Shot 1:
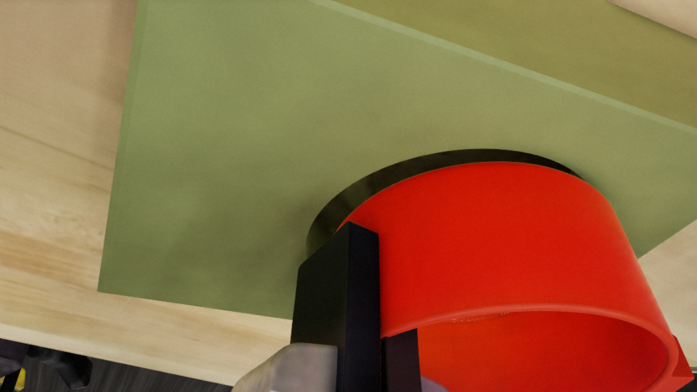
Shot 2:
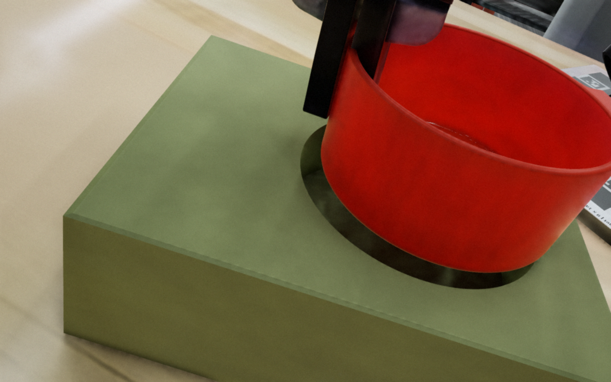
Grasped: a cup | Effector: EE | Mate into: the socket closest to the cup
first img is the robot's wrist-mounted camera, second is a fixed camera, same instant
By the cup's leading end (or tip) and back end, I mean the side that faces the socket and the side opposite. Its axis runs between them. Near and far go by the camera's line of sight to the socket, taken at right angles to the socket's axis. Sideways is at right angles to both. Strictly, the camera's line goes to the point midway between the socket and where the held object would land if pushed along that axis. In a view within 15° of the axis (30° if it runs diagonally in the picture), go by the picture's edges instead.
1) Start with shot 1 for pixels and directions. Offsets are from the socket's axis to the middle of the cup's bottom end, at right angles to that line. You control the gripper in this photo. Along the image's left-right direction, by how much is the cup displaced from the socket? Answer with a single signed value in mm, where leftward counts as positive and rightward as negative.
-4.1 mm
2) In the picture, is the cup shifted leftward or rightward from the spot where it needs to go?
It's shifted rightward.
